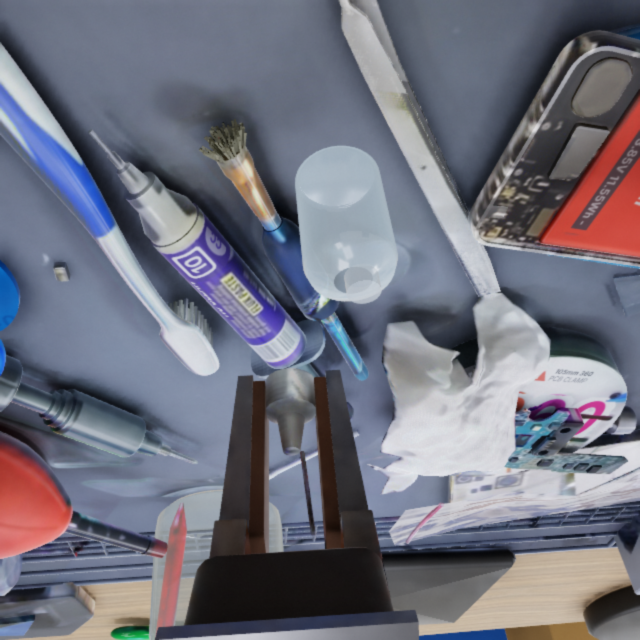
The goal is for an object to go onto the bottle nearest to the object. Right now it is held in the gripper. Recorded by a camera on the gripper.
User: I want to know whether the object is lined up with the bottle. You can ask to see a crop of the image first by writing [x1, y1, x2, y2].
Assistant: [110, 240, 410, 540]
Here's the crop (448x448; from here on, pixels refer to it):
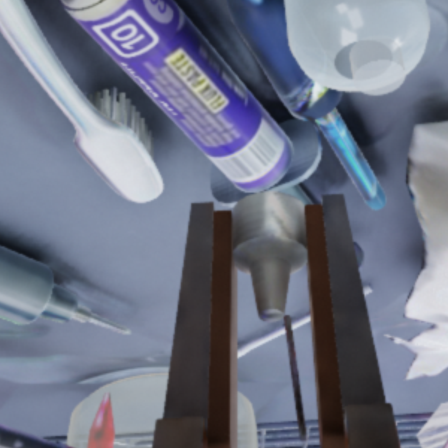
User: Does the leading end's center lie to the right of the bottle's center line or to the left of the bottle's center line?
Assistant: left
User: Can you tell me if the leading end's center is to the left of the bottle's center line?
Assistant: yes
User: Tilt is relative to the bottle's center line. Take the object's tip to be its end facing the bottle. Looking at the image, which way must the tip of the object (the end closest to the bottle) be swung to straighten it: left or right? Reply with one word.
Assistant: left
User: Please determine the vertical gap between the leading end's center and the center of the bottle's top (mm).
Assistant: 23.6 mm
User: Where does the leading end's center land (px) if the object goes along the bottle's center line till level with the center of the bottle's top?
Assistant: [260, 109]
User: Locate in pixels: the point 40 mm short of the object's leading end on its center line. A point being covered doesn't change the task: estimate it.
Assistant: [273, 437]
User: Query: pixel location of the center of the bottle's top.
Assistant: [379, 78]
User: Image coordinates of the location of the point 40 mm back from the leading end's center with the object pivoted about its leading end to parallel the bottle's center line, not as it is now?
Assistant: [288, 437]
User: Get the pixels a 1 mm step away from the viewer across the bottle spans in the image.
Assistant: 3.6
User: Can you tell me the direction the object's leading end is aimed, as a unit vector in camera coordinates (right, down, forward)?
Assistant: [-0.04, -0.76, 0.64]
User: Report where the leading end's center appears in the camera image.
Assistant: [269, 213]
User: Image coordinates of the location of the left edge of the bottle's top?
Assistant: [353, 81]
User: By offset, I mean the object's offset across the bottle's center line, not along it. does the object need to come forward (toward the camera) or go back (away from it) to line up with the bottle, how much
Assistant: forward, 4.3 mm
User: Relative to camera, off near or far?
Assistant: Far
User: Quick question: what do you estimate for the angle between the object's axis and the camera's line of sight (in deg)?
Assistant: 55°
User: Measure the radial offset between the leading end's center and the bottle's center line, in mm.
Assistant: 23.0 mm
